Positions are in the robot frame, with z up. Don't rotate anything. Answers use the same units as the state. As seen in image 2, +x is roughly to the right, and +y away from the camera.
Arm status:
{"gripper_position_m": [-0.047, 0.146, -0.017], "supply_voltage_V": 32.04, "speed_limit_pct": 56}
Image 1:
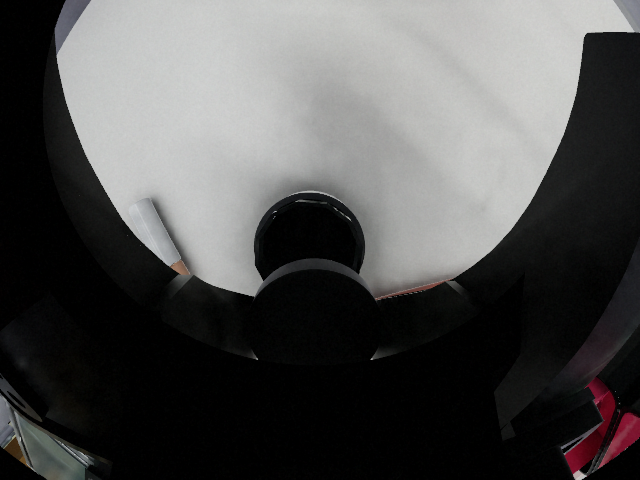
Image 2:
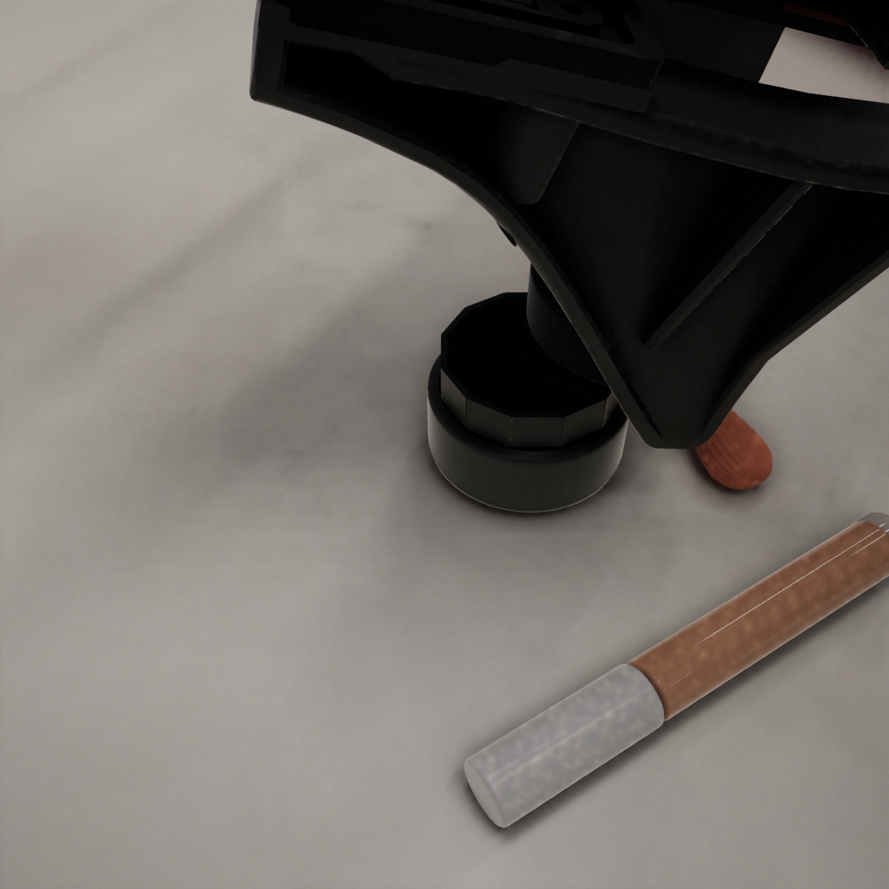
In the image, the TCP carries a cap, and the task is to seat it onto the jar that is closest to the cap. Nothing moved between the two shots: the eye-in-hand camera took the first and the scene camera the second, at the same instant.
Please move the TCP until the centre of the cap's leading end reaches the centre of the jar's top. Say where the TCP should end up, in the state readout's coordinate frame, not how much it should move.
[-0.069, 0.141, -0.023]

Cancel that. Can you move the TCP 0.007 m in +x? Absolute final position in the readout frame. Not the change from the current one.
[-0.040, 0.146, -0.017]
